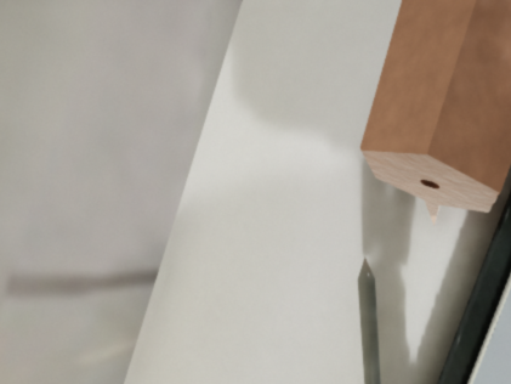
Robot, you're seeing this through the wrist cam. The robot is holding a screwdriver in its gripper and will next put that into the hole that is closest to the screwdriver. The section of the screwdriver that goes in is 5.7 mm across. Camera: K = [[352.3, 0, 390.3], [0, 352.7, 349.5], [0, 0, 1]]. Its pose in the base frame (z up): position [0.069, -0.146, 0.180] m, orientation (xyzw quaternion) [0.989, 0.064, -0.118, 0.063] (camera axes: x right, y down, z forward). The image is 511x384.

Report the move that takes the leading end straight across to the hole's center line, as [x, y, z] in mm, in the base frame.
[10.6, -2.3, -7.6]
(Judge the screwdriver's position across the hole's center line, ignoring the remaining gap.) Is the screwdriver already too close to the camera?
Yes
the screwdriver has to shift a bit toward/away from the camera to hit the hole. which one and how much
away, 4.1 mm
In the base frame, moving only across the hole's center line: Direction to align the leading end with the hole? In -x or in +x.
+x
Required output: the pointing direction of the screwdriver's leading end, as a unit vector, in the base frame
[-0.12, 0.98, 0.13]
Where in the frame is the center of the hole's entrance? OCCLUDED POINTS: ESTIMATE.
(430, 184)
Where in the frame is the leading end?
(364, 256)
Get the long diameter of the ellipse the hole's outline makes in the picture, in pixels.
21
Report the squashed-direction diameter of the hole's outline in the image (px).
6
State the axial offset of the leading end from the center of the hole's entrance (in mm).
27.3
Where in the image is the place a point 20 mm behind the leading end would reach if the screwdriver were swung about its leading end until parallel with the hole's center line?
(346, 317)
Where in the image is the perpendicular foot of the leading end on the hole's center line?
(402, 269)
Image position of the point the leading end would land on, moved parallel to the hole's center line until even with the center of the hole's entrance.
(392, 166)
